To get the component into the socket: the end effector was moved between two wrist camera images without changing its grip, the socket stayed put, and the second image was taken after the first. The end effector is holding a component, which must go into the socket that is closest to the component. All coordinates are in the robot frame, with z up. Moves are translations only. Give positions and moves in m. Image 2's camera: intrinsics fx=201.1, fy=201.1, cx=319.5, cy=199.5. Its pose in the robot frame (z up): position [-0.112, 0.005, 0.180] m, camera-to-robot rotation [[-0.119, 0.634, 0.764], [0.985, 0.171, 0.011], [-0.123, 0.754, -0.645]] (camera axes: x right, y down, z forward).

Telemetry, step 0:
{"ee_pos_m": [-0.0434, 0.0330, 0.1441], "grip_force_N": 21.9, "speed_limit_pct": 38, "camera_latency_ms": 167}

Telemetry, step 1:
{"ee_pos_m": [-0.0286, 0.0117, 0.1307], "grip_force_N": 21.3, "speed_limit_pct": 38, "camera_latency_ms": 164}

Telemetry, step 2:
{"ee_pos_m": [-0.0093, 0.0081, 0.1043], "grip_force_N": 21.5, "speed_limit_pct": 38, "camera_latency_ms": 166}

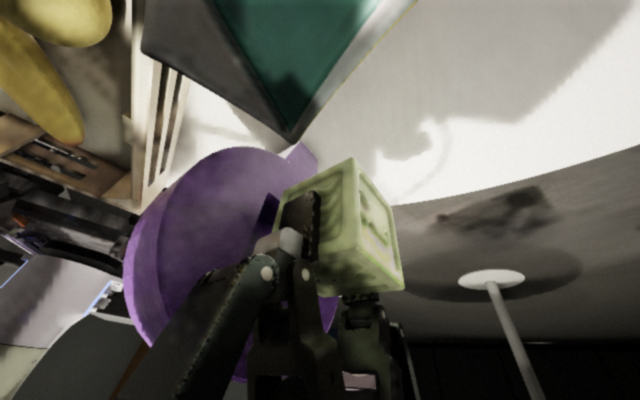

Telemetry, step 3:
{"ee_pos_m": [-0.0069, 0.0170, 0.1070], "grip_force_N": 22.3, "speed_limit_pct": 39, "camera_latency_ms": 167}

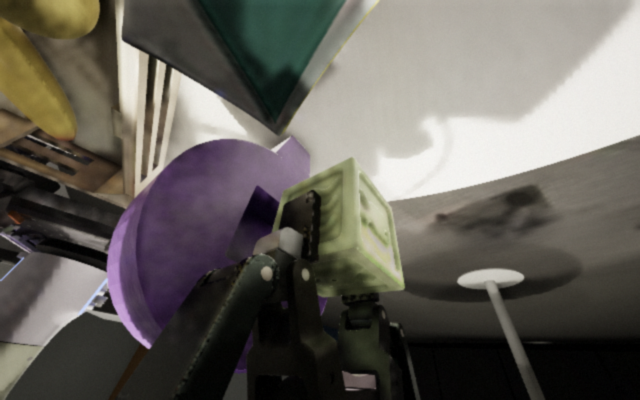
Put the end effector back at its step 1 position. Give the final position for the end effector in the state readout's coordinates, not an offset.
[-0.0286, 0.0117, 0.1307]
